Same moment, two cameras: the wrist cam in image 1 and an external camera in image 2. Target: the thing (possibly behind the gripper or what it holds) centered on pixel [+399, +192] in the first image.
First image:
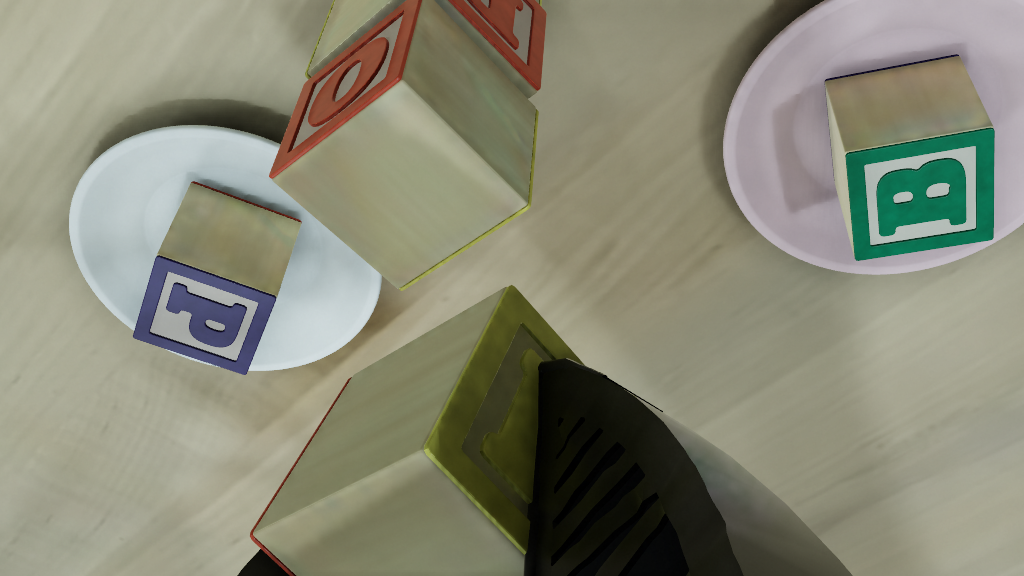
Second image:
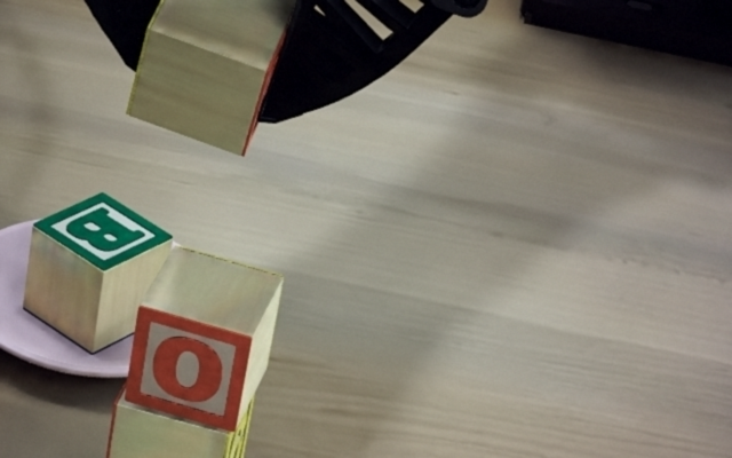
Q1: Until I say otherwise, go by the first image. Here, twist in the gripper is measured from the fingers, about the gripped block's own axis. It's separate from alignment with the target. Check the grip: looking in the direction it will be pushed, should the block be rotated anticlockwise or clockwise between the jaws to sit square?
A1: It should be rotated clockwise between the jaws.

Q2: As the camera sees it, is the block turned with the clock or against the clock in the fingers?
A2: against

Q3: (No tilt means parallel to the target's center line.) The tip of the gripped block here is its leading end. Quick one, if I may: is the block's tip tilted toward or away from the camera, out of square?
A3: Away

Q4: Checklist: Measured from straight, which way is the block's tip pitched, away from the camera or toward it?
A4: The tip is pitched 2° away from the camera.

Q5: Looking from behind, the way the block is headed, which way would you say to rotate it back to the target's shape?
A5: Clockwise.

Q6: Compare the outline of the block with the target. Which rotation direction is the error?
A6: Counterclockwise

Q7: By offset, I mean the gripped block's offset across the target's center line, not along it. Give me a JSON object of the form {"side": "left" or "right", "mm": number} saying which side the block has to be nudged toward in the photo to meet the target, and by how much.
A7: {"side": "left", "mm": 18.9}

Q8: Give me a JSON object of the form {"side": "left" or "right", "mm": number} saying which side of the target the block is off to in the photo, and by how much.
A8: {"side": "right", "mm": 18.9}

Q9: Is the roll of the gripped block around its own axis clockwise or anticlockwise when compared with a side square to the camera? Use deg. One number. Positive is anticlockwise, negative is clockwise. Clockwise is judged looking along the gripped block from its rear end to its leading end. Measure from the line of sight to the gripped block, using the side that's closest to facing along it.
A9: -30

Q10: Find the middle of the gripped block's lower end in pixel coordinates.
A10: (500, 411)

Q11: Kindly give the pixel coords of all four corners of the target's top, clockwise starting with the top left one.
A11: (265, 177), (398, 75), (532, 208), (400, 293)

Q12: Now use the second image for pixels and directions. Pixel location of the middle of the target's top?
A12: (212, 290)

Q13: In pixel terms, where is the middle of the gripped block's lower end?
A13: (202, 98)

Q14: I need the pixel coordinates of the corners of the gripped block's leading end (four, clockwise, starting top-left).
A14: (161, 40), (276, 82), (243, 157), (125, 115)

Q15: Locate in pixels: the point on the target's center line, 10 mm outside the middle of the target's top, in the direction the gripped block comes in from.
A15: (218, 256)

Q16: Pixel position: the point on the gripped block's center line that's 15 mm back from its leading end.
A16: (214, 54)

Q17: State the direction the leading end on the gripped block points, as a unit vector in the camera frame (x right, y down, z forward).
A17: [-0.24, 0.67, 0.70]

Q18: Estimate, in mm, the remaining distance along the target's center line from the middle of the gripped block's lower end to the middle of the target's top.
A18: 44.0 mm

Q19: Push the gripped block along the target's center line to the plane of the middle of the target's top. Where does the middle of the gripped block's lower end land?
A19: (178, 248)

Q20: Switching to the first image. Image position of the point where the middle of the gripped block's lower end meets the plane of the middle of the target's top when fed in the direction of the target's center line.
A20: (519, 206)

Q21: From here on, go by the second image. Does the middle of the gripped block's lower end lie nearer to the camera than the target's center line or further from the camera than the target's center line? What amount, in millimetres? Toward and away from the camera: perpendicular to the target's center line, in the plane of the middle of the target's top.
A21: Further, 16.0 mm

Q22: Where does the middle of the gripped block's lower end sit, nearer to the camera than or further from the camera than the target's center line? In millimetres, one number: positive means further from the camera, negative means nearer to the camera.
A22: 16.0

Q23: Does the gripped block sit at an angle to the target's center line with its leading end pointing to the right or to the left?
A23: Left
